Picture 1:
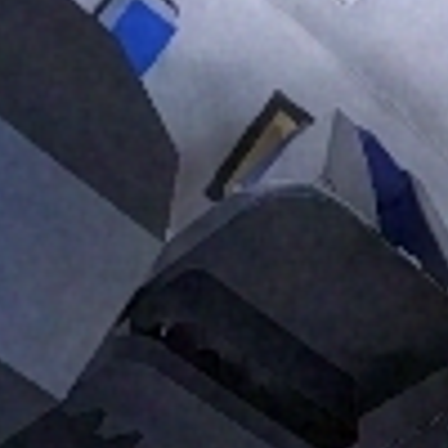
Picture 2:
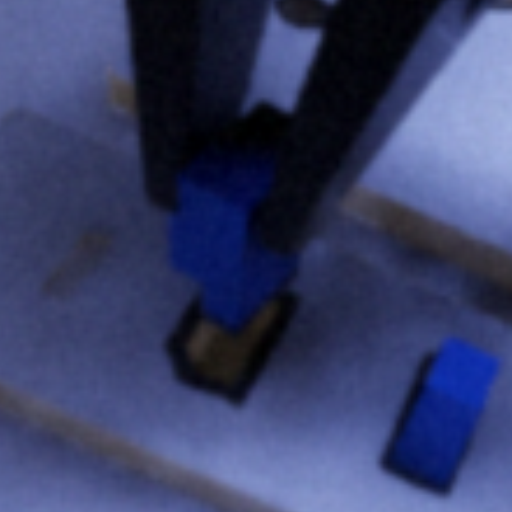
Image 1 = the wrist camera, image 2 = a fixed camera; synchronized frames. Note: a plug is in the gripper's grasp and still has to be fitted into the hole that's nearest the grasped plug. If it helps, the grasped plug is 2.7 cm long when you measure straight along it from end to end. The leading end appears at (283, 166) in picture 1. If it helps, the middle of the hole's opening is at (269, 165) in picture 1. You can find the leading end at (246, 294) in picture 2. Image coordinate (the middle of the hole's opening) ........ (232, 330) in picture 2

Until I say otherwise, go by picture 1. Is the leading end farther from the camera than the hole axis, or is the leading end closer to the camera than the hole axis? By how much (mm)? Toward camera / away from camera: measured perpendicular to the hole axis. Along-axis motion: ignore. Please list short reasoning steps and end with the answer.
Picture 1: leading end at (283, 166), hole at (269, 165)
Picture 2: leading end at (246, 294), hole at (232, 330)
Let g be the gap along the axis, d the offset away from picture 1's camera, and s the offset downward in picture 1
s ≈ -0.1 mm
In picture 1 it looks 2.5 mm out along the axis: 0.38 g + 0.93 d = 2.5
In picture 2 it looks 5.7 mm out along the axis: 0.54 g - 0.09 d + 0.84 s = 5.7
Solving: g = 10.4 mm, d = -1.6 mm
Final answer: closer, 1.6 mm
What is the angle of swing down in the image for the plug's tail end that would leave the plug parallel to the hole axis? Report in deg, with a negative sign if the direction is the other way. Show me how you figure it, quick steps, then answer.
Leading end at (283, 166)
10 mm back along its center line: (305, 180)
If it were straight, that would be at (306, 170)
The difference has a component of 10.0 px down in the image
At about 5.98 px/mm, that's 10.0 / 5.98 = 1.7 mm
Its tail end leans asin(1.7 / 10) = 10° that way, so its leading end points up in the image
Final answer: -10
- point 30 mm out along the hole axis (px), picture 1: (339, 176)
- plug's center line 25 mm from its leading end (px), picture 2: (254, 162)
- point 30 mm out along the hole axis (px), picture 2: (243, 211)
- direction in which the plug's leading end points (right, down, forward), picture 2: [-0.20, 0.65, 0.73]
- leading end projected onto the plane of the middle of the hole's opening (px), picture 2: (241, 331)
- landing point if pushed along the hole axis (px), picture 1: (261, 163)
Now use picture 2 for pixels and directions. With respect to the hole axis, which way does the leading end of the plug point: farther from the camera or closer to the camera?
closer
